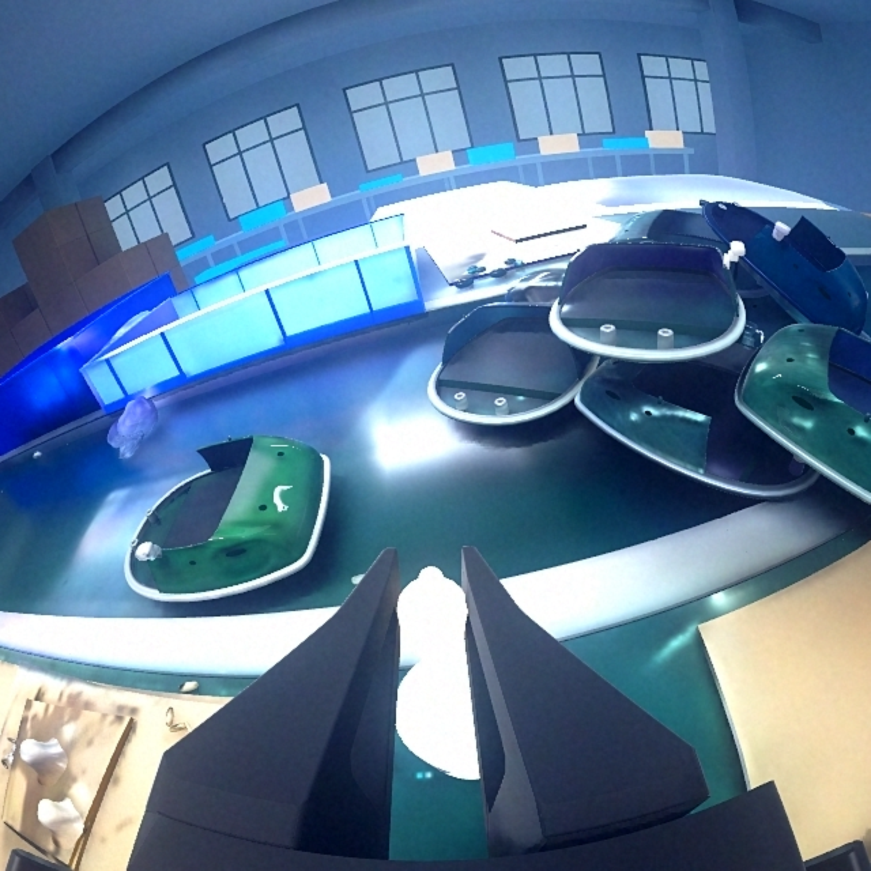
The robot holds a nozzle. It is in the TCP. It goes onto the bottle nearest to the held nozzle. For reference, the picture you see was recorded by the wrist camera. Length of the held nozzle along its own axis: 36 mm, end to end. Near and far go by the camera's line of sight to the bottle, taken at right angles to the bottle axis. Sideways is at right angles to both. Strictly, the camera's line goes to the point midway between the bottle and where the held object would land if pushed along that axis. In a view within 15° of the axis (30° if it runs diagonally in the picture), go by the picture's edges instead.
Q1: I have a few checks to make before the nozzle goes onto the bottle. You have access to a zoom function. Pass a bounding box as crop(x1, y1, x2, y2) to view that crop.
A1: crop(300, 470, 540, 710)
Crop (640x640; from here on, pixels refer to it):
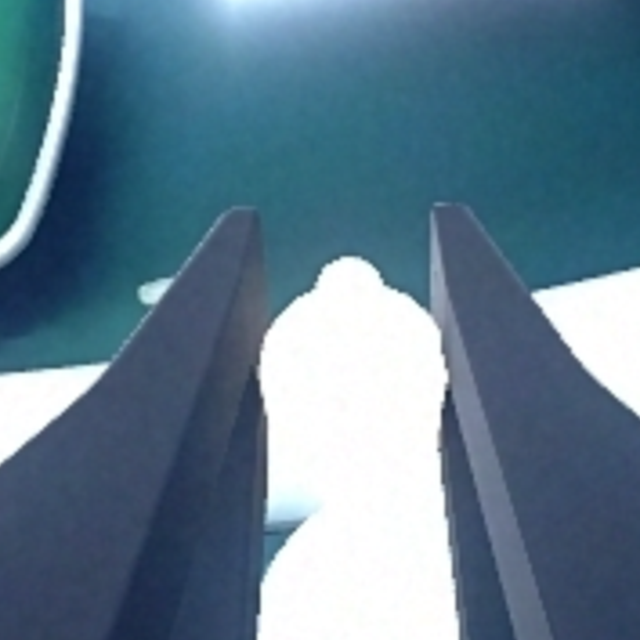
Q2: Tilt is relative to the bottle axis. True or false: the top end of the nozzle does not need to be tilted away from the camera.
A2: False
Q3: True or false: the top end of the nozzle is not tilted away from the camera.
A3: True
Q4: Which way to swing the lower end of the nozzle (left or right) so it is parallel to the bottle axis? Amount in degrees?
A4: right, 5.4°
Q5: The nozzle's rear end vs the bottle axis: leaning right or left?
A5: right
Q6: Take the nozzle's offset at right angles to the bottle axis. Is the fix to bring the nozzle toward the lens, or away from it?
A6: Toward the lens, 6.7 mm.
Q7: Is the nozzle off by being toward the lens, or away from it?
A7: Away from the lens, 6.7 mm.
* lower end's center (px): (356, 425)
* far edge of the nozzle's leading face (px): (318, 356)
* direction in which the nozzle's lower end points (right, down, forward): [0.03, 0.69, 0.72]
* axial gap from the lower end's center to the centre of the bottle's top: 18.3 mm
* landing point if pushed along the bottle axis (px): (392, 494)
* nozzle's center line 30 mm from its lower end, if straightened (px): (271, 260)
